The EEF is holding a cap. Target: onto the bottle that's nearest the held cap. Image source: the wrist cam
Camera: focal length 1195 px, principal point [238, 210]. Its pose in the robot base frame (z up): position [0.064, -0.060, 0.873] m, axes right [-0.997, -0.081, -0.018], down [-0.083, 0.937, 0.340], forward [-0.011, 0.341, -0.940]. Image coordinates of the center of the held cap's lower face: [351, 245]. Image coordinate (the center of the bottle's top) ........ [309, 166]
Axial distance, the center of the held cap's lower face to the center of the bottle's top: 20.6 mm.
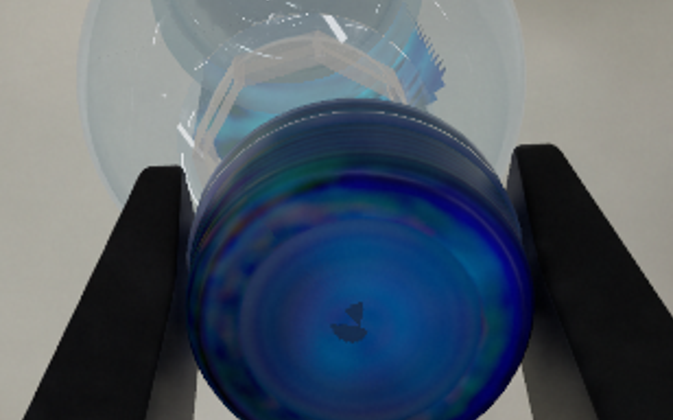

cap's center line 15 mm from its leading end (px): [359, 323]
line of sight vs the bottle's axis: 18°
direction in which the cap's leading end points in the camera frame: [0.04, -0.44, 0.90]
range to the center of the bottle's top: 14.0 cm
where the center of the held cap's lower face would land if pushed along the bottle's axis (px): [338, 181]
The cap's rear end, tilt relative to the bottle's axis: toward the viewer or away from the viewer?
away
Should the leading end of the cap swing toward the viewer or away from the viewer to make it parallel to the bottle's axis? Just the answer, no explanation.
away
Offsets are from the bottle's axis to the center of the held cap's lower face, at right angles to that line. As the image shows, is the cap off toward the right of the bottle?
Yes
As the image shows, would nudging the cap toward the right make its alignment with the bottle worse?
Yes
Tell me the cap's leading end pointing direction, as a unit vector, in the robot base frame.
[-0.01, -0.11, -0.99]
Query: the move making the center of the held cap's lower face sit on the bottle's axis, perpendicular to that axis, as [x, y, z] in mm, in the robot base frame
[3.6, -1.4, 0.0]
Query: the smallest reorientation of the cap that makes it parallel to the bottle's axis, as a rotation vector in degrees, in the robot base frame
[6, -1, 0]
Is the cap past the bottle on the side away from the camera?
Yes
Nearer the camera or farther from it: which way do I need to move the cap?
Nearer the camera.
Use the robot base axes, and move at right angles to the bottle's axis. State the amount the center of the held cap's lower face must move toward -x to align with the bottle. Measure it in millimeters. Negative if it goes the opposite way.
-3.6
